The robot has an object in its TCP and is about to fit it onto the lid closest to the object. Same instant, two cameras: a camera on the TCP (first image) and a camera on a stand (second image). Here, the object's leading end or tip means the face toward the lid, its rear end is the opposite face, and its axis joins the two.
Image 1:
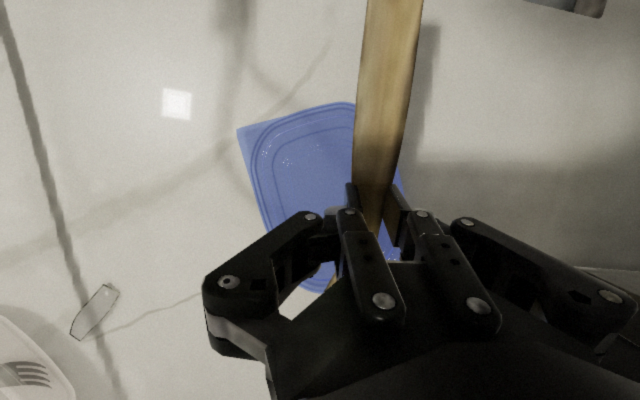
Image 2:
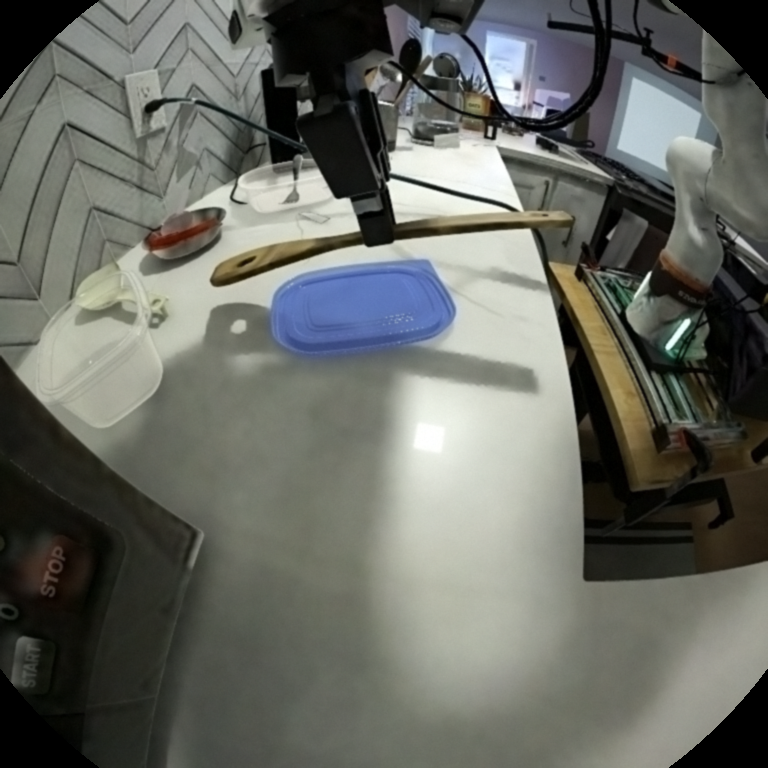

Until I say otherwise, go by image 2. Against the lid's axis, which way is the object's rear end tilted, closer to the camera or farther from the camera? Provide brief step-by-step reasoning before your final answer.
If it were straight, the object would be seen about 63° from end-on
It's seen about 71° from end-on
Its rear end leans 71 - 63 = 8° farther from the camera, so its leading end points closer to the camera
Answer: Farther

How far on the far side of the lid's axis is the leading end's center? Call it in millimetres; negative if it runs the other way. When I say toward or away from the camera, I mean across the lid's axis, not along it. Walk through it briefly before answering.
Image 2: leading end at [362, 243], lid at [361, 298]
Image 1: leading end at [369, 218], lid at [333, 204]
Let g be the gap along the axis, d the offset away from image 2's camera, and s the offset to the right in image 2
s ≈ 2.8 mm
In image 2 it looks 41.1 mm out along the axis: 0.81 g + 0.59 d = 41.1
In image 1 it looks 15.5 mm across the axis (right is positive): -0.93 d + 0.38 s = 15.5
Solving: g = 62.0 mm, d = -15.5 mm
Answer: -15.5
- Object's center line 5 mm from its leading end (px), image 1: [371, 222]
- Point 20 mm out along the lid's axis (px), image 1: [336, 210]
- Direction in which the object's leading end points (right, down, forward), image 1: [0.02, -0.43, 0.90]
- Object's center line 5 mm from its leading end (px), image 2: [361, 237]
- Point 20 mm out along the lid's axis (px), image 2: [360, 279]
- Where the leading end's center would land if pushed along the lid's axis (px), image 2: [364, 309]
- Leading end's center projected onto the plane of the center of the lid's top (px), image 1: [351, 198]

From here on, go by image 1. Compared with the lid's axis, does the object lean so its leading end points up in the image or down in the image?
Up

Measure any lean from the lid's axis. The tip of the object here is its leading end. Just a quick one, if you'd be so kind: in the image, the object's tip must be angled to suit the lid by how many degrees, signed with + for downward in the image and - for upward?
+13°
